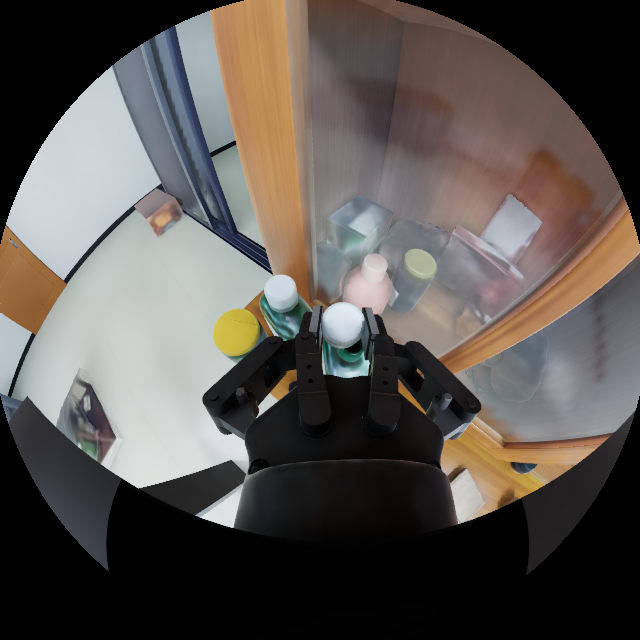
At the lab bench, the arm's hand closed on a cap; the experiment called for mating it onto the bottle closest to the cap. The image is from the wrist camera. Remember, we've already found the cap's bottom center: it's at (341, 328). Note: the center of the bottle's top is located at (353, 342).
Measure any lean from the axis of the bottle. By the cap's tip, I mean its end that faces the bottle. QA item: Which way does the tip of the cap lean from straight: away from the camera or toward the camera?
The tip leans 13° away from the camera.

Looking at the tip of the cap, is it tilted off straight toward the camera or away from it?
Away

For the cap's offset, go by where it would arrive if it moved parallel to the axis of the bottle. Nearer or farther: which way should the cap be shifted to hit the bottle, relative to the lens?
Nearer

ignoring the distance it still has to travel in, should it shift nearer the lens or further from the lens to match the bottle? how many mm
nearer the lens, 2 mm

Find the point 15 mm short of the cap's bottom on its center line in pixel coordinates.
(342, 325)

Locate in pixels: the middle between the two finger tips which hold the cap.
(342, 321)

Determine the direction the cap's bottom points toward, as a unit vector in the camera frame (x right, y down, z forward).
[0.03, 0.19, 0.98]

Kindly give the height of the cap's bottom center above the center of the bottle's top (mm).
16

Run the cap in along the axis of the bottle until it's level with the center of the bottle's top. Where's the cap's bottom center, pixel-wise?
(339, 336)

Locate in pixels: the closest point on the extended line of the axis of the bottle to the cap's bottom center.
(355, 335)
